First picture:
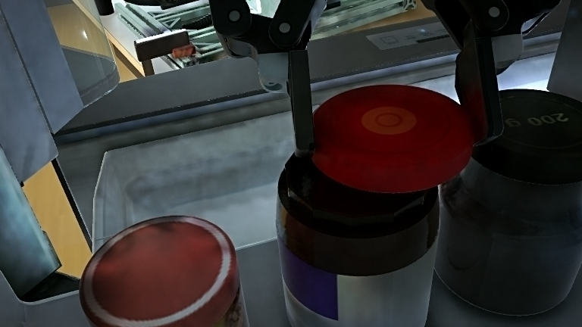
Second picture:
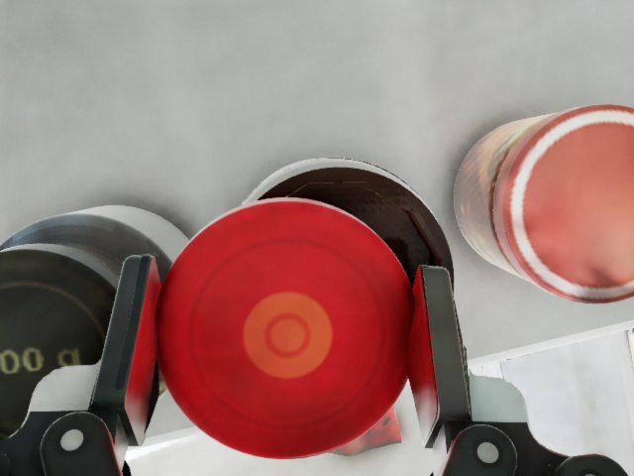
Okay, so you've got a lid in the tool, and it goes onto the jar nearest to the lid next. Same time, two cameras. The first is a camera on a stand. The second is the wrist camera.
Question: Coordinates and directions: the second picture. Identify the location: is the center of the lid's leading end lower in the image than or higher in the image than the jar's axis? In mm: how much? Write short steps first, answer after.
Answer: Leading end at (287, 323), jar at (340, 289)
Gap along the axis ≈ 5.1 mm
Pushed straight on, it lands at (287, 318)
Its miss has a component of 28.2 px down in the image
Scale that way ≈ 3.76 px/mm
Offset = 28.2 / 3.76 = 7.5 mm
=> Lower, 7.5 mm
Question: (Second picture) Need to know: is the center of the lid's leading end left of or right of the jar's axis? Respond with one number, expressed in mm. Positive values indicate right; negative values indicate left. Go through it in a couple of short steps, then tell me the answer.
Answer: Leading end at (287, 323), jar at (340, 289)
Gap along the axis ≈ 5.1 mm
Pushed straight on, it lands at (287, 318)
Its miss has a component of 53.8 px left
Scale that way ≈ 3.82 px/mm
Offset = 53.8 / 3.82 = 14.1 mm
=> -14.1
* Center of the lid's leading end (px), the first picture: (387, 143)
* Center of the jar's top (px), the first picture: (356, 168)
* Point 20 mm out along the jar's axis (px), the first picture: (357, 125)
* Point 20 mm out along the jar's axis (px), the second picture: (347, 306)
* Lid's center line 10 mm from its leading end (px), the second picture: (287, 334)
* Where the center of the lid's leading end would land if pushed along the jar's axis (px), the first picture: (387, 153)
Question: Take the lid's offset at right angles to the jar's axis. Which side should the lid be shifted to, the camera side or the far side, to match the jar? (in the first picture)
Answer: The camera side, 10.5 mm.
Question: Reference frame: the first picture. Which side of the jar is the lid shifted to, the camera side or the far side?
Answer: The far side, 10.5 mm.
